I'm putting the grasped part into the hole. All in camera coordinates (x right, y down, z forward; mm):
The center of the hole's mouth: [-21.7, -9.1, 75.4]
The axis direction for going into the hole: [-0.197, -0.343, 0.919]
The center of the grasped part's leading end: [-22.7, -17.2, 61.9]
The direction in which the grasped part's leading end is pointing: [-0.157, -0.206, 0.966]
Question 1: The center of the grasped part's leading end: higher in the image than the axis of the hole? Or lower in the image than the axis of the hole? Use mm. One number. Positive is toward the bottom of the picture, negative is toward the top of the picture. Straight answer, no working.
-12.2
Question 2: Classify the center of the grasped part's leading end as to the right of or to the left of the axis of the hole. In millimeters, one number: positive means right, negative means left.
-2.8
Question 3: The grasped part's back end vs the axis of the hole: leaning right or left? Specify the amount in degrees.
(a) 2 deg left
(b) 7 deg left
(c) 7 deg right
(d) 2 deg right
a
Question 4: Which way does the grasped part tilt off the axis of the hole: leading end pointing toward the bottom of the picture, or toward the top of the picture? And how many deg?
8 deg down
